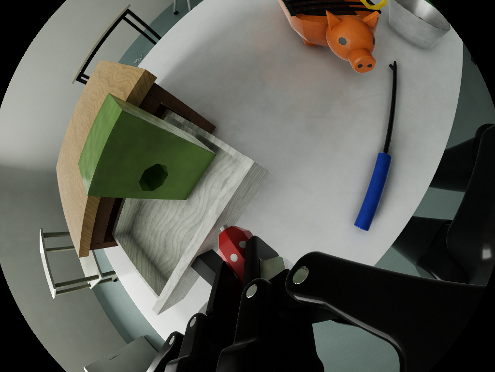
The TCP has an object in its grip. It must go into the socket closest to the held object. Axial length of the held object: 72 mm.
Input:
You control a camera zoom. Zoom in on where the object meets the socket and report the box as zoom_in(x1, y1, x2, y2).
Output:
zoom_in(100, 100, 290, 290)
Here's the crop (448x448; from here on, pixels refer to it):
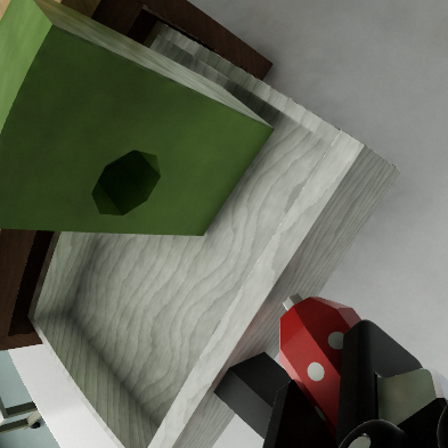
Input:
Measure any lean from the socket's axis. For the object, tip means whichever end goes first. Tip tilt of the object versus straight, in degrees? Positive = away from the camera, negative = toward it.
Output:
+6°
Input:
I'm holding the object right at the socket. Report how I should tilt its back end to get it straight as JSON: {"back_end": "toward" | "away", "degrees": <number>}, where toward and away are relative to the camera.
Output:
{"back_end": "away", "degrees": 6}
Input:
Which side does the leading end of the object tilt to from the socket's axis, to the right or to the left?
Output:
Right
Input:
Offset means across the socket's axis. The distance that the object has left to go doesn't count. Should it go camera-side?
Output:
Yes.
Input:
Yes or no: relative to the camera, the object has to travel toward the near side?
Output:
Yes
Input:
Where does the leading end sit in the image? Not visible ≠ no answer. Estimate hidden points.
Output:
(290, 299)
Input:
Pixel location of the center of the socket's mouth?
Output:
(127, 184)
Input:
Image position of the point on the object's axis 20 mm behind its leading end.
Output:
(333, 358)
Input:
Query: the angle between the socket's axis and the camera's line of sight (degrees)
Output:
49°
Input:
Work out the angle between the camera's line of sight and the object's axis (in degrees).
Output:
69°
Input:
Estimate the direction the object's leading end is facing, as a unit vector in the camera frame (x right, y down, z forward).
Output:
[-0.58, -0.68, 0.45]
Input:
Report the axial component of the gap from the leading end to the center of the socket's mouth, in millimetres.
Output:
55.5 mm
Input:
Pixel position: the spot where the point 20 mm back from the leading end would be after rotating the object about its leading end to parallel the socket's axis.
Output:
(345, 349)
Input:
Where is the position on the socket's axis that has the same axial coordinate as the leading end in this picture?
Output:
(247, 322)
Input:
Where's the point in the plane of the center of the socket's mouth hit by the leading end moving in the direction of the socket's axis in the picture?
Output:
(173, 179)
